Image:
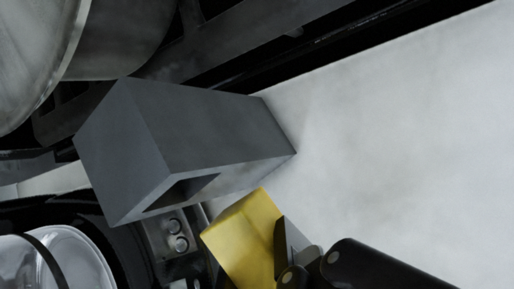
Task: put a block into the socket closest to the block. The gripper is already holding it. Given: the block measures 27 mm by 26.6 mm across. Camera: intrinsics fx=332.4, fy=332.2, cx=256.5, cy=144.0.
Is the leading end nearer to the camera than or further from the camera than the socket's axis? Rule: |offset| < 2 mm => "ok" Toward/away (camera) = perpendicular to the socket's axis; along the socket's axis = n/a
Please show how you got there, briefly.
Leading end at (231, 209), socket at (183, 191)
Gap along the axis ≈ 15.4 mm
Pushed straight in, it lands at (215, 180)
Its miss has a component of 5.2 px further from the camera
Scale that way ≈ 0.53 px/mm
Offset = 5.2 / 0.53 = 9.8 mm
Final answer: further

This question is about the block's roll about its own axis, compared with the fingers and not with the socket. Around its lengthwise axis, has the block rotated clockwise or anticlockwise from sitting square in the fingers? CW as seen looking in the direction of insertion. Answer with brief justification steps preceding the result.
Across its leading end, its midline runs from (211, 221) to (252, 195)
Square in the fingers, that would run from (209, 223) to (253, 193)
So it's rolled about 12° anticlockwise
Final answer: anticlockwise

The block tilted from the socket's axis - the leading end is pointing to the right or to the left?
left

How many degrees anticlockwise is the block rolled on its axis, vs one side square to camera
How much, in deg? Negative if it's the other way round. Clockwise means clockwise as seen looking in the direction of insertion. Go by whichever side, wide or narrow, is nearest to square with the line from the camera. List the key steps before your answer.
Across its leading end, its midline runs from (211, 221) to (252, 195)
Square to the camera, that would run from (207, 227) to (254, 191)
So it's rolled about 35° anticlockwise
Final answer: 35

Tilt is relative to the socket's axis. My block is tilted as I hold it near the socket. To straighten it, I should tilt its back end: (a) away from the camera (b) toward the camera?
b
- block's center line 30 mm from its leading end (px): (269, 261)
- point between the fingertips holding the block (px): (266, 256)
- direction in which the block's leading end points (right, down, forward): [-0.59, -0.81, -0.01]
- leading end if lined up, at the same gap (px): (199, 223)
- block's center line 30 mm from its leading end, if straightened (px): (264, 269)
